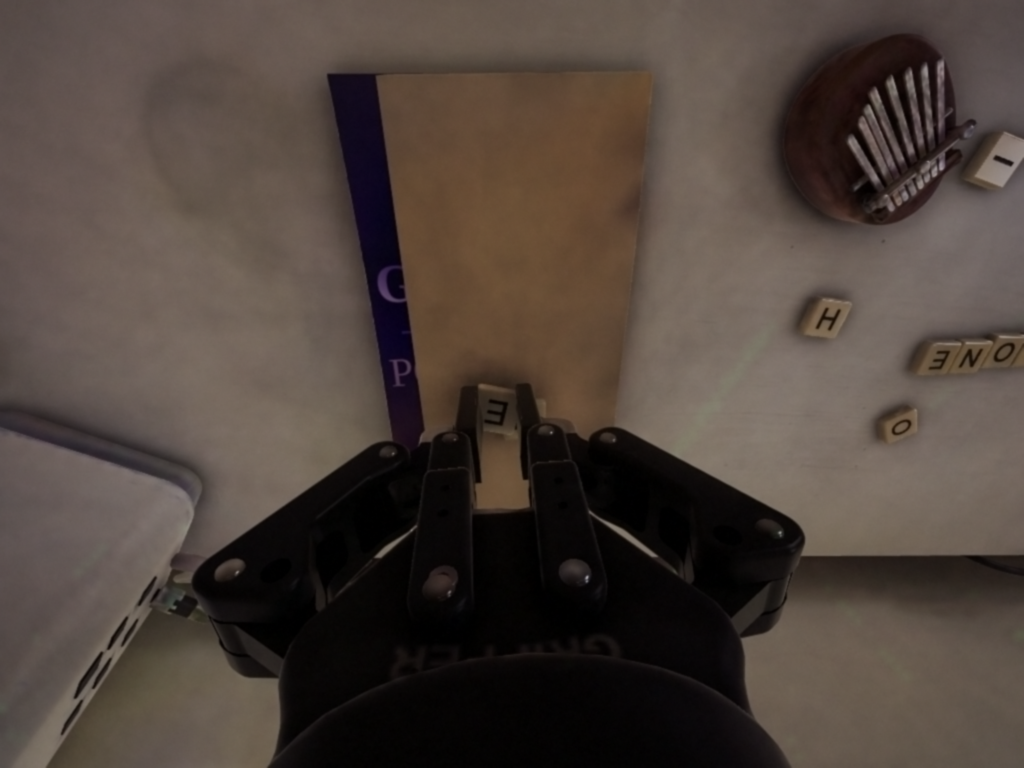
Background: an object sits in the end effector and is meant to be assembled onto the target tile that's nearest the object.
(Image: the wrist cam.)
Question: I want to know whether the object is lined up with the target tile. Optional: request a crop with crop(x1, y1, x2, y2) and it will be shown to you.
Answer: crop(420, 330, 580, 490)
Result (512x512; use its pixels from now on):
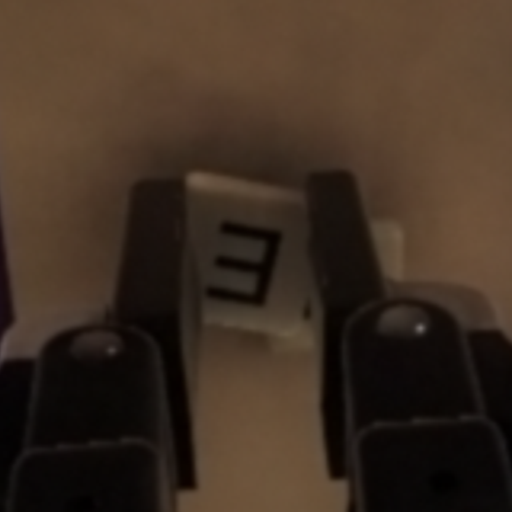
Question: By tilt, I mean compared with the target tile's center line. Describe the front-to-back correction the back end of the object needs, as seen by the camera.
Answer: Leaning away from the camera
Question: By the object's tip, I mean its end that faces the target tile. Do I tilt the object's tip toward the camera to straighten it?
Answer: Yes.
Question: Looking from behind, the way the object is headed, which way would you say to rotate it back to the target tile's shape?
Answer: Counterclockwise.
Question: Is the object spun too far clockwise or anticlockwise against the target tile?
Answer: clockwise
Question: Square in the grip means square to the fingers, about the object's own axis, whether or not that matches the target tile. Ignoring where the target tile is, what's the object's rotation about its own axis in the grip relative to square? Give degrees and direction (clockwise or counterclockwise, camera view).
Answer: 16° clockwise
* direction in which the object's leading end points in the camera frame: [-0.06, -0.38, 0.92]
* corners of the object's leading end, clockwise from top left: (185, 167), (329, 195), (296, 322), (156, 297)
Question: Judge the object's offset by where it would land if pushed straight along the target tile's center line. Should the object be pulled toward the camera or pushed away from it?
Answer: pushed
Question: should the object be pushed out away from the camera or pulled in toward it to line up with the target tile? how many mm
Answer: pushed out away from the camera, 13.4 mm
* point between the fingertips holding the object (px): (244, 245)
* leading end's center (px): (242, 247)
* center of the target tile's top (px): (336, 294)
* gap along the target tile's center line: 0.0050 m
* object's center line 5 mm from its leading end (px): (243, 263)
